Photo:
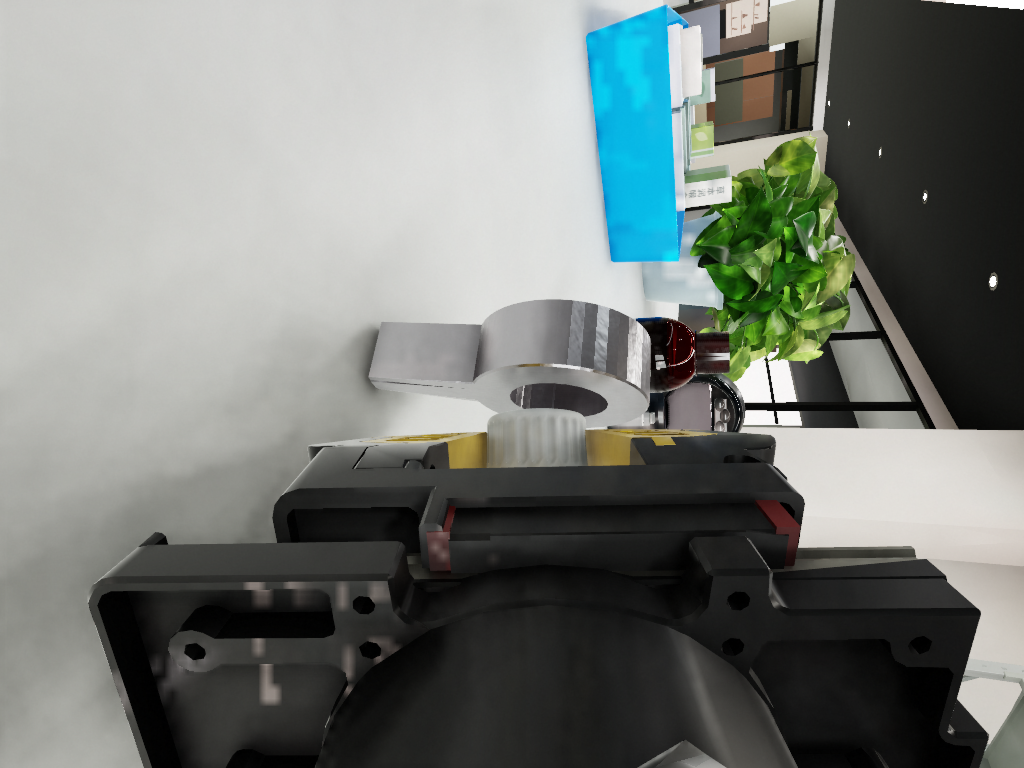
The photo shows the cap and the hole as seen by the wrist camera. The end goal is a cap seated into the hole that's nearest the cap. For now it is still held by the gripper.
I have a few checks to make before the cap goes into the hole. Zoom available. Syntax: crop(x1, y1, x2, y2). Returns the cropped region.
crop(400, 270, 640, 510)
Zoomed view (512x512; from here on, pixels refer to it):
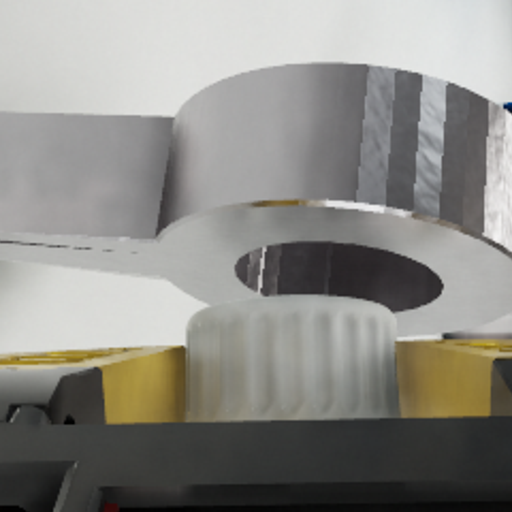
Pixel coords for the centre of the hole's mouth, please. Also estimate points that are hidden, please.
(337, 280)
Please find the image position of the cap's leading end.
(290, 313)
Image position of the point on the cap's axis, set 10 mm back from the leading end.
(292, 385)
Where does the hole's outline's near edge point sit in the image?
(343, 242)
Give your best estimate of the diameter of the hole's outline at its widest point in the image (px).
210
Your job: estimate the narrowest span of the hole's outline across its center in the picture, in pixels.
70
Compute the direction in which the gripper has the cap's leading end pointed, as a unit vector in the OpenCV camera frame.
[-0.02, -0.97, 0.25]
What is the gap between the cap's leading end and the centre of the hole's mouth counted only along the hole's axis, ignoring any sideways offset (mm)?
8
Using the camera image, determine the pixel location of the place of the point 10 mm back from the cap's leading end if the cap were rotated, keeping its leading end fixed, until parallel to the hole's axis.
(282, 382)
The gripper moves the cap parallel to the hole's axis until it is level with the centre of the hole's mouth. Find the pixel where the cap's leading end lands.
(296, 263)
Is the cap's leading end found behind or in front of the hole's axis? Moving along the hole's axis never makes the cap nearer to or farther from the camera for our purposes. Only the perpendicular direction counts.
in front
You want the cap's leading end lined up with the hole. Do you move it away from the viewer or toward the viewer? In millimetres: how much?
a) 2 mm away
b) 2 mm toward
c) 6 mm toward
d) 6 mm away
d
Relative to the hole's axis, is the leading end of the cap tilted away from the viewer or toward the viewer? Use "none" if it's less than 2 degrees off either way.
toward
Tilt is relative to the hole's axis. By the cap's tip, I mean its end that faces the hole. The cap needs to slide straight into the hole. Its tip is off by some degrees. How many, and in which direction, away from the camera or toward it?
7 degrees, toward the camera.
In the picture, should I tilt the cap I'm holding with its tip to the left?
No
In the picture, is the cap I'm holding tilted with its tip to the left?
Yes
